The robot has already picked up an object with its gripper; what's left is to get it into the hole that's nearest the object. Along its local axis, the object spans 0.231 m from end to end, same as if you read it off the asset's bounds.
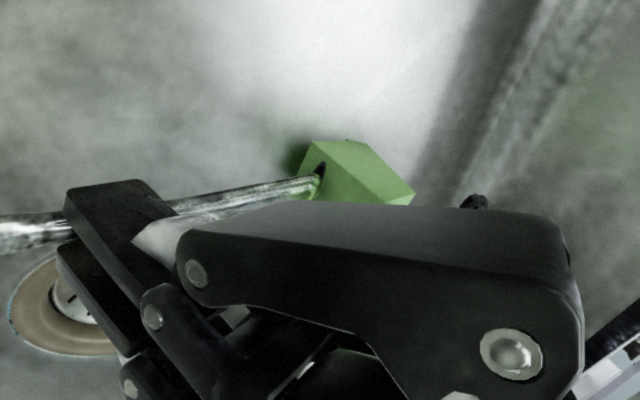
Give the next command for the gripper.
Move the object 3.9 mm toward the top of the picture and 4.1 mm away from the viewer. Then push it straight in.
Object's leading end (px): (318, 190)
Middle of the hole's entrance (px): (313, 183)
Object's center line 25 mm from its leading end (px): (283, 195)
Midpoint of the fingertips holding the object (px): (99, 219)
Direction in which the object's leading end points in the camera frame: [0.63, -0.12, 0.77]
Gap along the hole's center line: 2.3 mm
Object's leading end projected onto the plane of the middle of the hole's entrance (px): (320, 190)
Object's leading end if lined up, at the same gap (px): (310, 184)
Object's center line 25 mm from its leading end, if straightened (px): (283, 196)
